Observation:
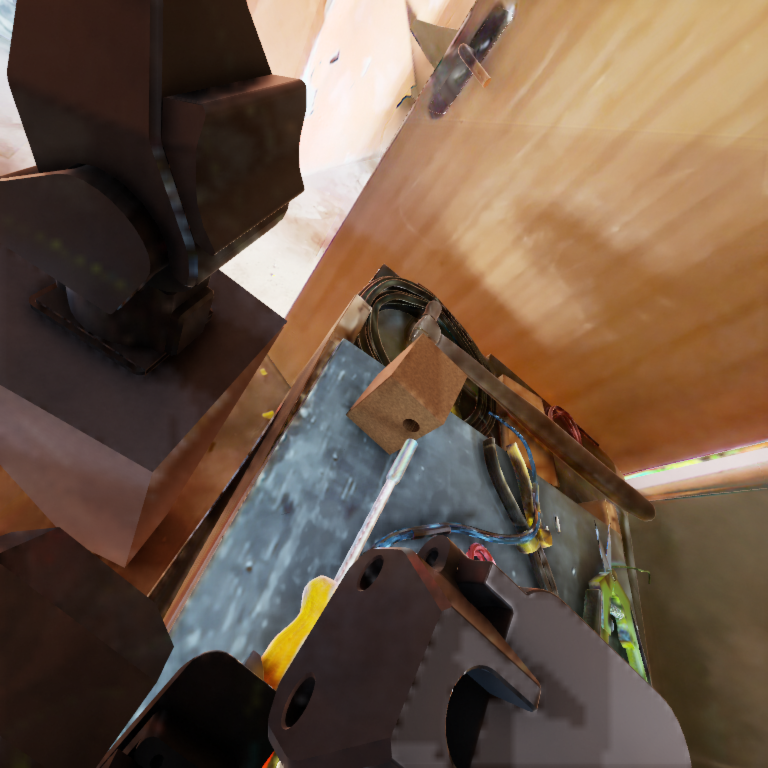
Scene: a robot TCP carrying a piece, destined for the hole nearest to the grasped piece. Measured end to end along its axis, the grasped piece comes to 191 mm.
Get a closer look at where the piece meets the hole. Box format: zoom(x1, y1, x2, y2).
zoom(370, 380, 470, 480)
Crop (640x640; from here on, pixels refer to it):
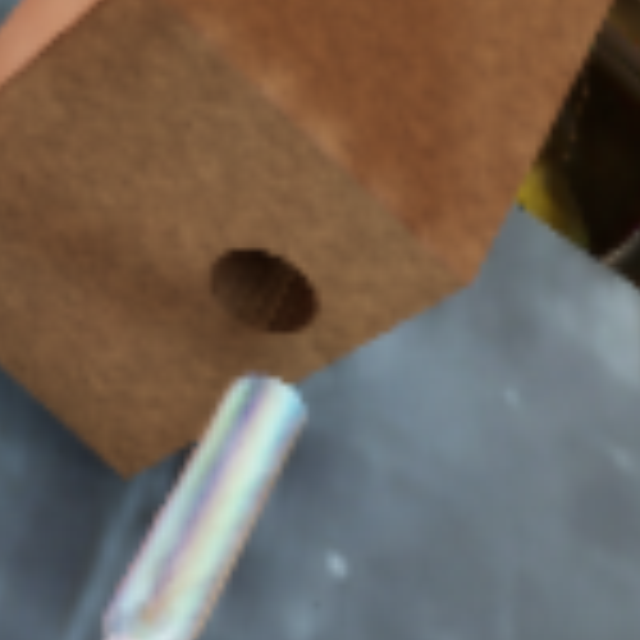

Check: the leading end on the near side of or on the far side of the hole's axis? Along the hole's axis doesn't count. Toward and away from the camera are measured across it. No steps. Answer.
far side

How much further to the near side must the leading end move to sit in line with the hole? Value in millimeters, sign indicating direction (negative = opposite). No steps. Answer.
6.4
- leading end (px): [269, 401]
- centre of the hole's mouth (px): [263, 291]
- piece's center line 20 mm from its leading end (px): [190, 541]
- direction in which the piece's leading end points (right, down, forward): [0.44, -0.58, 0.68]
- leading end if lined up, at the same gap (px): [236, 337]
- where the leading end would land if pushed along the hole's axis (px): [294, 354]
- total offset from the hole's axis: 8.9 mm
